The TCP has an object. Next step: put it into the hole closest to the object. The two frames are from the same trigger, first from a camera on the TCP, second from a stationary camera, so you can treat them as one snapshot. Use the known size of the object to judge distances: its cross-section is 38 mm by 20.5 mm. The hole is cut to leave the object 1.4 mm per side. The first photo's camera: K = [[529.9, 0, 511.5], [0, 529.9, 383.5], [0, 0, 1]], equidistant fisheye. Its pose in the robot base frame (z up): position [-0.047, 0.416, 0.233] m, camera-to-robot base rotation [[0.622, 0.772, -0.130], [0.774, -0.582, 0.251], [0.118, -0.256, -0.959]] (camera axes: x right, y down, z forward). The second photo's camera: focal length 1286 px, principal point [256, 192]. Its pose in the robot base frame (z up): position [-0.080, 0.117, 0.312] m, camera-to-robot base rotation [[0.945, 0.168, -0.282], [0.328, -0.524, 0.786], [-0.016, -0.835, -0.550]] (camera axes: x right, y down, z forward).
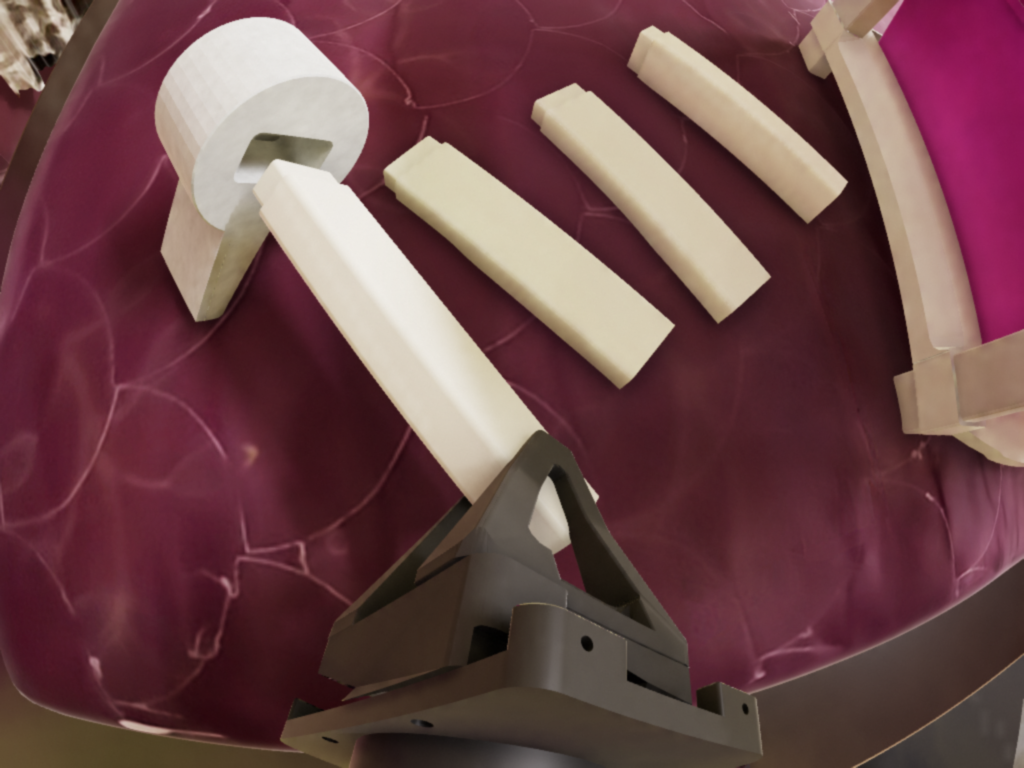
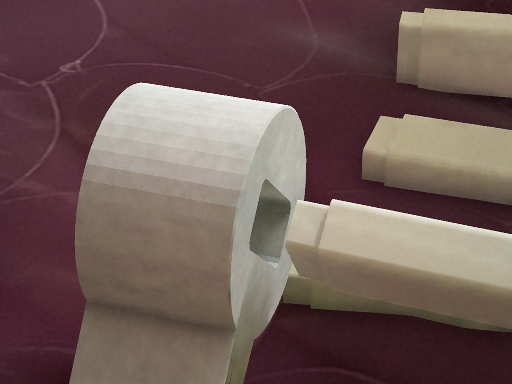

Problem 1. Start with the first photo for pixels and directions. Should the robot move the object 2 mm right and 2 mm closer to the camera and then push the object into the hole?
Not yet. Turn the object 9 degrees counterclockwise, as seen from its rear end. Then make that move, and slide it straight in.

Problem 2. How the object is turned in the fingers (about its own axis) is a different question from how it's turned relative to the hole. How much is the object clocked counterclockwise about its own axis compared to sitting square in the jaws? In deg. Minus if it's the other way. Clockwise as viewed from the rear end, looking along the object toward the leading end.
-9
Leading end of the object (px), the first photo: [292, 182]
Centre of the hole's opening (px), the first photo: [284, 160]
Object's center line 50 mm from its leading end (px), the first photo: [360, 272]
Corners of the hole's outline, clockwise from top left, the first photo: [255, 131], [336, 141], [309, 185], [230, 182]
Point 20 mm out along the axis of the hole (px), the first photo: [307, 191]
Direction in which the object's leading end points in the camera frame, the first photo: [-0.63, -0.77, 0.10]
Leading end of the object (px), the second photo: [298, 239]
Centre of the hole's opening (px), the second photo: [271, 224]
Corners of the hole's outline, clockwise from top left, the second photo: [263, 176], [292, 203], [277, 269], [247, 248]
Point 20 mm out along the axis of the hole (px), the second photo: [329, 235]
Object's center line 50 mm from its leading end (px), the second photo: [451, 270]
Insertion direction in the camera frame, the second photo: [-0.94, -0.17, 0.28]
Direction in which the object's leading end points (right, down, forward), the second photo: [-0.95, -0.19, 0.26]
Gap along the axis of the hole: 10 mm
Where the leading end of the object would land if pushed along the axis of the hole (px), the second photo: [269, 233]
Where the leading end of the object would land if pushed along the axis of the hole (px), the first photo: [281, 166]
